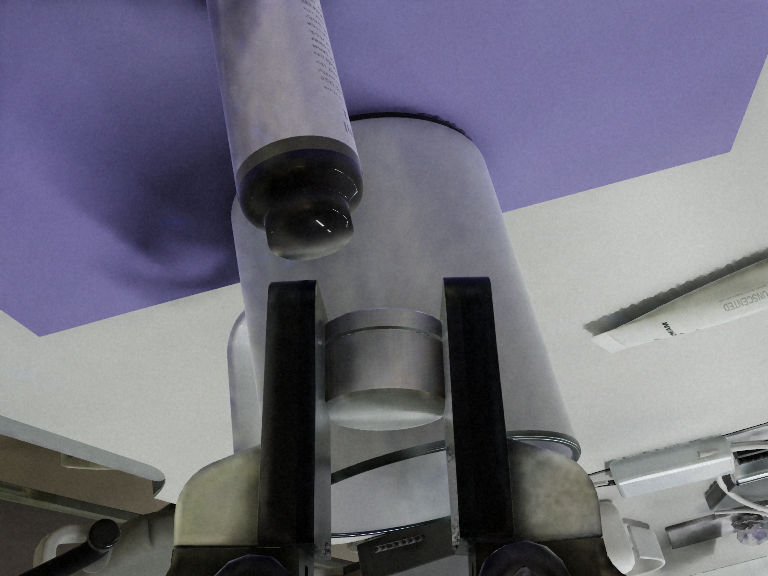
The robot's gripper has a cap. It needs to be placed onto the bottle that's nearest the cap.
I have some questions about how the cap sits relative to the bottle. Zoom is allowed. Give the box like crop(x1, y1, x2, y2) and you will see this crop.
crop(120, 110, 520, 510)
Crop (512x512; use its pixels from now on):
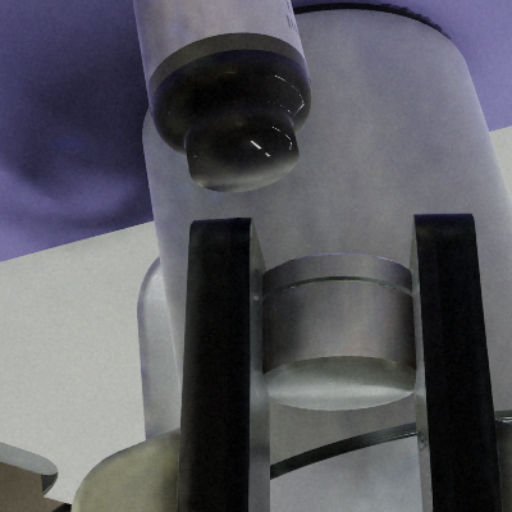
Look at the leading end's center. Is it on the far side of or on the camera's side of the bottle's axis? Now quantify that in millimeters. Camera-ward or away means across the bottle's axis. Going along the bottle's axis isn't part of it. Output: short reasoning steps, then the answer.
Leading end at (336, 287), bottle at (244, 163)
Gap along the axis ≈ 24.1 mm
Pushed straight on, it lands at (300, 135)
Its miss has a component of 15.8 px towards the camera
Scale that way ≈ 3.76 px/mm
Offset = 15.8 / 3.76 = 4.2 mm
=> Camera's side, 4.2 mm
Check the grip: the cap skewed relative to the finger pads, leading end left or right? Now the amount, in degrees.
0°
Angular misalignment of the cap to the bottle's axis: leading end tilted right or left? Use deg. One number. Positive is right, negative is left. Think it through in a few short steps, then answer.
Leading end at (336, 287)
10 mm back along its center line: (338, 360)
If it were straight, that would be at (352, 358)
The difference has a component of 14.1 px left
At about 7.94 px/mm, that's 14.1 / 7.94 = 1.8 mm
Its back end leans asin(1.8 / 10) = 10° that way, so its leading end points right
=> 10
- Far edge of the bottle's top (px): (251, 190)
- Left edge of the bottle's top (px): (189, 174)
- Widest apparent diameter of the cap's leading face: 166 px
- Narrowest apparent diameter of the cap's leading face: 67 px
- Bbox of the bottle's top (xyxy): [189, 131, 298, 192]
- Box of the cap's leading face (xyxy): [253, 251, 419, 319]
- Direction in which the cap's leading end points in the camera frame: [-0.03, -0.89, 0.46]
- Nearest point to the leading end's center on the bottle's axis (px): (274, 314)
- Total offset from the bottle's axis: 9.6 mm
